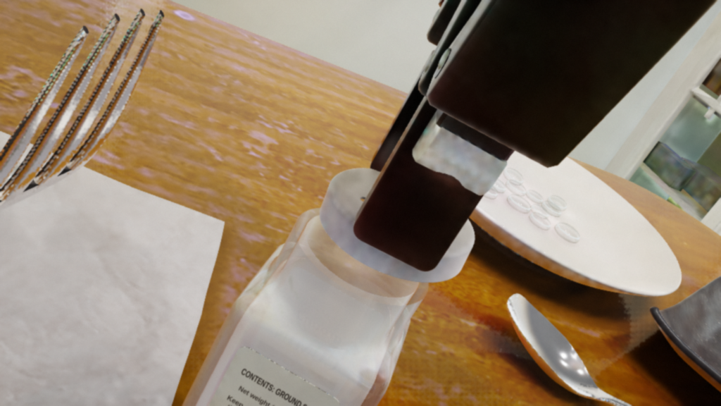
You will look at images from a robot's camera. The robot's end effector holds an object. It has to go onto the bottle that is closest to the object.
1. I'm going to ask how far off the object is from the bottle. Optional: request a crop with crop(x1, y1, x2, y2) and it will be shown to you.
crop(180, 66, 520, 406)
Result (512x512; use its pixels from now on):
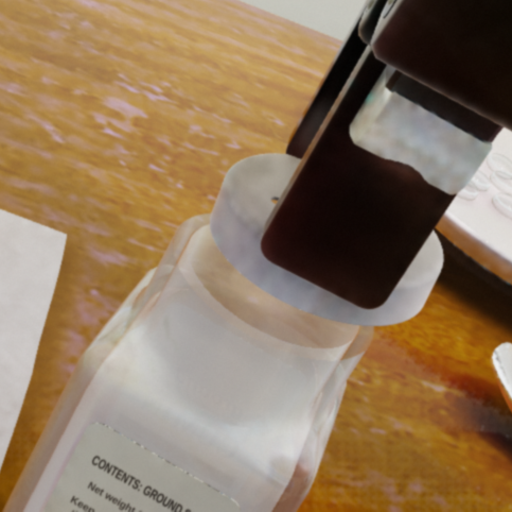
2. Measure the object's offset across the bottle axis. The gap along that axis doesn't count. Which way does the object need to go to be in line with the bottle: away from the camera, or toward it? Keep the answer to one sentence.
It needs to go toward the camera.
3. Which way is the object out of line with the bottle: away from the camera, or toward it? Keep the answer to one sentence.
It is out of line away from the camera.
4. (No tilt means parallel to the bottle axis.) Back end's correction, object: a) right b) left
a
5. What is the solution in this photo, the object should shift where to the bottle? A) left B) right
A
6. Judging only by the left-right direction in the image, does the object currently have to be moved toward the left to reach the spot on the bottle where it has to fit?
Yes
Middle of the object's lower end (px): [318, 254]
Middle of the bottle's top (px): [275, 282]
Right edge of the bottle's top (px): [373, 340]
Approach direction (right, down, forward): [-0.44, 0.79, 0.43]
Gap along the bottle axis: 2.9 mm
